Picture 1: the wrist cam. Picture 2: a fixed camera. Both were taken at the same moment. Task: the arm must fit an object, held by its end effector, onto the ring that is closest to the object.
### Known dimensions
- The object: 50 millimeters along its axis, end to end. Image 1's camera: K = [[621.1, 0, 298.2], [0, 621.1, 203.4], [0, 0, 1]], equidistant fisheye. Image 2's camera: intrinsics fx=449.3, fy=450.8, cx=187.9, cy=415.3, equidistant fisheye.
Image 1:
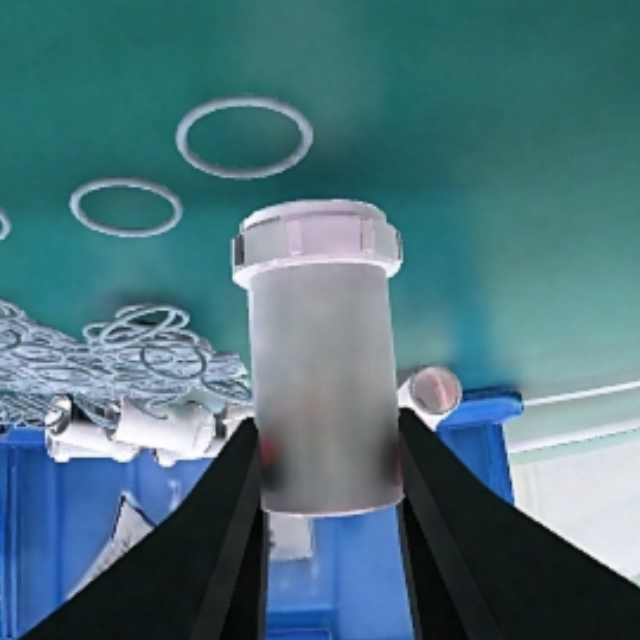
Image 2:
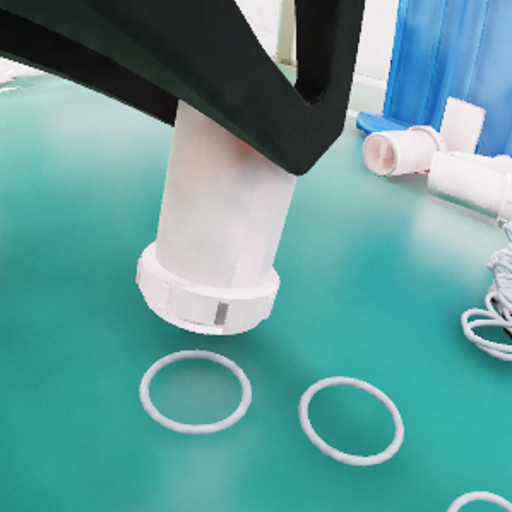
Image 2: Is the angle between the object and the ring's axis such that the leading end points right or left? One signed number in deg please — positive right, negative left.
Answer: -8
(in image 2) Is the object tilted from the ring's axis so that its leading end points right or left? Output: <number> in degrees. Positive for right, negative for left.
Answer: -8
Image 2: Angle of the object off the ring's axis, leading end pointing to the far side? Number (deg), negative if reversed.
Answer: -7
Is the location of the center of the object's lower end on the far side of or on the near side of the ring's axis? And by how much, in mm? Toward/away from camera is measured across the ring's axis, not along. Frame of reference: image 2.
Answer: Far side, 15.7 mm
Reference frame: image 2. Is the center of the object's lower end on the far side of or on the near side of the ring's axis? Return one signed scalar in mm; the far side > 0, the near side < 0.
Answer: 15.7
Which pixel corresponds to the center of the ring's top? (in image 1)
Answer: x=244, y=143
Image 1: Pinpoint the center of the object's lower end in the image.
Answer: x=312, y=221
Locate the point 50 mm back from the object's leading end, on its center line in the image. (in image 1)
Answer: x=332, y=502
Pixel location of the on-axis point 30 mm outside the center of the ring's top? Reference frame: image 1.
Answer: x=247, y=305
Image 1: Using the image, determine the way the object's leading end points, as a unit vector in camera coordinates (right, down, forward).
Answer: [-0.06, -0.95, 0.31]
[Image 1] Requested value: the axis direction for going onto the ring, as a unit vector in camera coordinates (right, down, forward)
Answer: [-0.06, -0.87, 0.49]
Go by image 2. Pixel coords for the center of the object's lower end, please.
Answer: x=203, y=303
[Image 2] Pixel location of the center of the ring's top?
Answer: x=196, y=386
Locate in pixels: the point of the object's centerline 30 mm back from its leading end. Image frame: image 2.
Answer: x=231, y=174
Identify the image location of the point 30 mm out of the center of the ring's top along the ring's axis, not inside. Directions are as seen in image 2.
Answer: x=201, y=265
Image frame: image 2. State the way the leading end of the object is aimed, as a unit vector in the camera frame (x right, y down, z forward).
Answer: [-0.17, 0.72, 0.68]
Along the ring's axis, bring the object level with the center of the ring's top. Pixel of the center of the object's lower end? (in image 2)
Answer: x=201, y=339
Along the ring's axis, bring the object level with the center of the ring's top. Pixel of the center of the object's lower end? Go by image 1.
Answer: x=308, y=172
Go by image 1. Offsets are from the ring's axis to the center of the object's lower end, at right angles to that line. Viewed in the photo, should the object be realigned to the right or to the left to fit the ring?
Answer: Left
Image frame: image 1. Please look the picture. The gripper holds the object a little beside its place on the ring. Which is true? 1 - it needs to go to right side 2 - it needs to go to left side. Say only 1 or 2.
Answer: 2
